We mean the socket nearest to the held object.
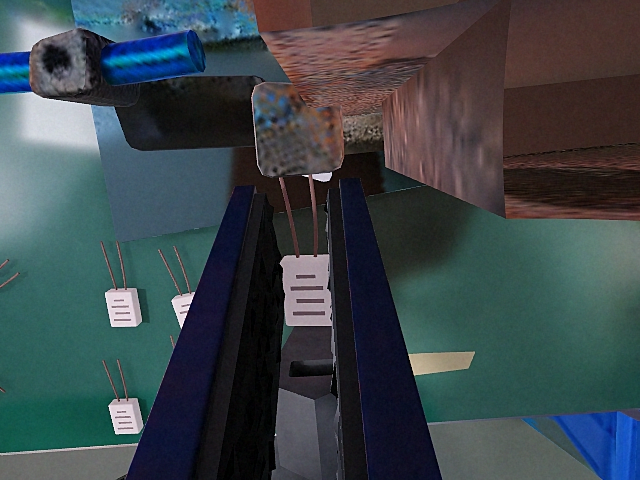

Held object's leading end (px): (311, 321)
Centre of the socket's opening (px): (316, 367)
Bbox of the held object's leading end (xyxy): [285, 317, 337, 327]
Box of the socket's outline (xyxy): [288, 358, 343, 377]
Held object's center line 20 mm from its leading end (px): (304, 232)
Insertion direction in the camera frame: [0.08, 0.96, 0.25]
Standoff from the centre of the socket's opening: 12.5 mm
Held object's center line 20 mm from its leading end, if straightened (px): (303, 232)
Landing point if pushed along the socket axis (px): (316, 372)

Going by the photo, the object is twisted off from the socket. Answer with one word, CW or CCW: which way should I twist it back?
CCW

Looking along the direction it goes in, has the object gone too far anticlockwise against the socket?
No

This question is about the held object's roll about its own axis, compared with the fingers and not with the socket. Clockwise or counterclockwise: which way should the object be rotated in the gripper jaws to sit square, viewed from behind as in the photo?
Counterclockwise

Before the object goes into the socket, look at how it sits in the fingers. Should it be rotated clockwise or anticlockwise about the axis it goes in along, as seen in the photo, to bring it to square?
It should be rotated anticlockwise.

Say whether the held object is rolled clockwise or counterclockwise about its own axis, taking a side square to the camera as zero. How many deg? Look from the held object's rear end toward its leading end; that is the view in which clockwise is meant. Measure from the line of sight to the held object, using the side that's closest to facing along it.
Clockwise, 11.3 degrees

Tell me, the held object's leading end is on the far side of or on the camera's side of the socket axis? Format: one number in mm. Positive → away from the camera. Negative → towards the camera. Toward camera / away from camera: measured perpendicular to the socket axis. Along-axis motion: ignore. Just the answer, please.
-2.1

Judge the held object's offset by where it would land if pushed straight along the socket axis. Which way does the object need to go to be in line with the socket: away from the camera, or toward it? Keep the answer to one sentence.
It needs to go away from the camera.
